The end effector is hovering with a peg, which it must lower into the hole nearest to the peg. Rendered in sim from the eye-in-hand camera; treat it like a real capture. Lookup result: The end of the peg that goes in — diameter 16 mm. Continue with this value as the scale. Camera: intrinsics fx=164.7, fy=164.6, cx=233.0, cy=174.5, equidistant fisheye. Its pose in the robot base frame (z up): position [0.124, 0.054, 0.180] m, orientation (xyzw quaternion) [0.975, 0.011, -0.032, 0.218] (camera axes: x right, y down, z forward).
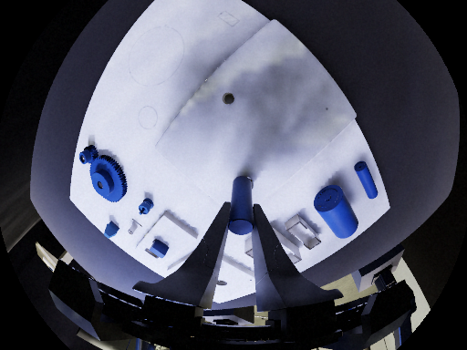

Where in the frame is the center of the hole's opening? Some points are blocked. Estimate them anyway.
[243, 184]
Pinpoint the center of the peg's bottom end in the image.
[242, 183]
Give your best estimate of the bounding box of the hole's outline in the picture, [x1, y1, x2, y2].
[234, 176, 253, 193]
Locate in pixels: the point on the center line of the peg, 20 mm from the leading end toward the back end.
[241, 198]
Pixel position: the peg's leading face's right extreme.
[251, 183]
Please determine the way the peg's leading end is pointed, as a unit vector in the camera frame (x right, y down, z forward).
[0.06, -0.52, 0.85]
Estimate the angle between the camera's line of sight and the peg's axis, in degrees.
34
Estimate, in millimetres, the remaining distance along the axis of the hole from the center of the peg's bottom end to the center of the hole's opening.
1.6 mm
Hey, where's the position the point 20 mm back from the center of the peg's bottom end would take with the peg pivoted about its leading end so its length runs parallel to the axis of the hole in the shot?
[241, 196]
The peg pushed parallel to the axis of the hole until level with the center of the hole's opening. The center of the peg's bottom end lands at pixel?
[242, 182]
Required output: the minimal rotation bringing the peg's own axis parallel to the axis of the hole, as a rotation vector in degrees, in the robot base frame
[-6, 0, 0]
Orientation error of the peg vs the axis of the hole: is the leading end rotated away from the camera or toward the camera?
toward
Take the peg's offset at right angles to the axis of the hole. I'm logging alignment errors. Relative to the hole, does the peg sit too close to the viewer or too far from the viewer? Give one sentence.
It sits too close to the viewer.
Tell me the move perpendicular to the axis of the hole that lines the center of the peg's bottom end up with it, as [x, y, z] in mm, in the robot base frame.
[1.6, -2.2, 0.0]
